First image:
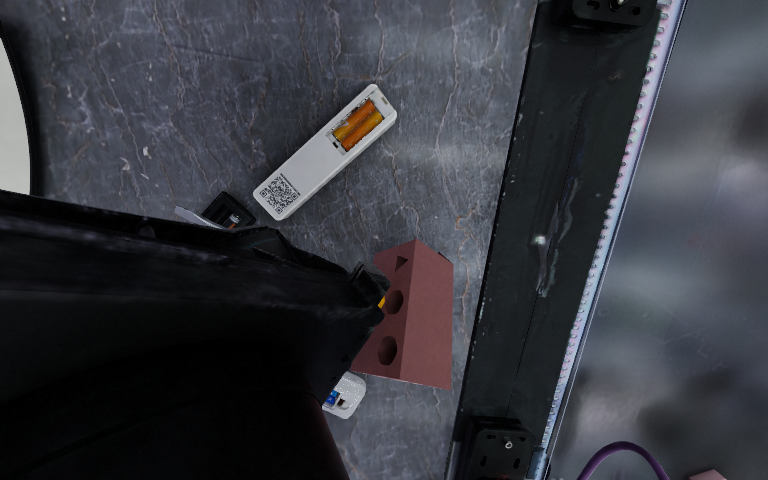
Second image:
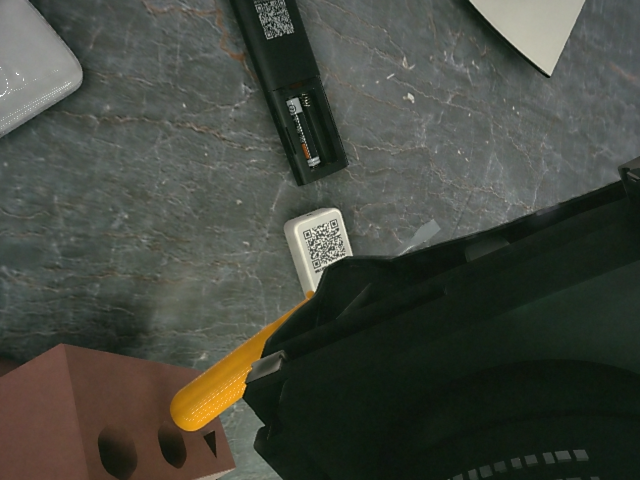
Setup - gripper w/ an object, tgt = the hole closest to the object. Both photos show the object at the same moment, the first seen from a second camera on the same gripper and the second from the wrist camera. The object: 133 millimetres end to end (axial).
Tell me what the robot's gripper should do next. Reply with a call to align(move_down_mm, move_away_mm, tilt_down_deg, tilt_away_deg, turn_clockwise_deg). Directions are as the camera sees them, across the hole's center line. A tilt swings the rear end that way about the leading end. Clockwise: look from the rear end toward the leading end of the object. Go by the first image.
align(-4.1, -6.4, 1, -11, 0)
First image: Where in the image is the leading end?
(381, 303)
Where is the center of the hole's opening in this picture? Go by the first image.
(394, 302)
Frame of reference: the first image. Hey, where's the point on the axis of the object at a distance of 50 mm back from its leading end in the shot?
(319, 274)
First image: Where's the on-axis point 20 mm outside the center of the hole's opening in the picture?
(373, 292)
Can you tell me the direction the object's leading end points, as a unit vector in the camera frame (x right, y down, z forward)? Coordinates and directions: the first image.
[0.81, 0.47, 0.36]
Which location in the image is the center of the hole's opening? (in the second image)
(172, 444)
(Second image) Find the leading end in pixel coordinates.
(175, 419)
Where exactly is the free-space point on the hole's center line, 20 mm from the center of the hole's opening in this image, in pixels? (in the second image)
(217, 419)
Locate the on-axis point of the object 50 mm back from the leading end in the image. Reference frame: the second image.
(280, 341)
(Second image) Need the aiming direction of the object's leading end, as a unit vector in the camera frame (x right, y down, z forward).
[-0.80, 0.58, -0.13]
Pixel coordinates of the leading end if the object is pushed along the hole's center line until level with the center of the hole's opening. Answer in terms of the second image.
(165, 425)
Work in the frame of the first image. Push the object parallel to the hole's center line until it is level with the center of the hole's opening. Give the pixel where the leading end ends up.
(386, 305)
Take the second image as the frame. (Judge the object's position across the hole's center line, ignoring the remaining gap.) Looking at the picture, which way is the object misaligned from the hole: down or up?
Up
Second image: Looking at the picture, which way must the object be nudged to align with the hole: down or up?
Down
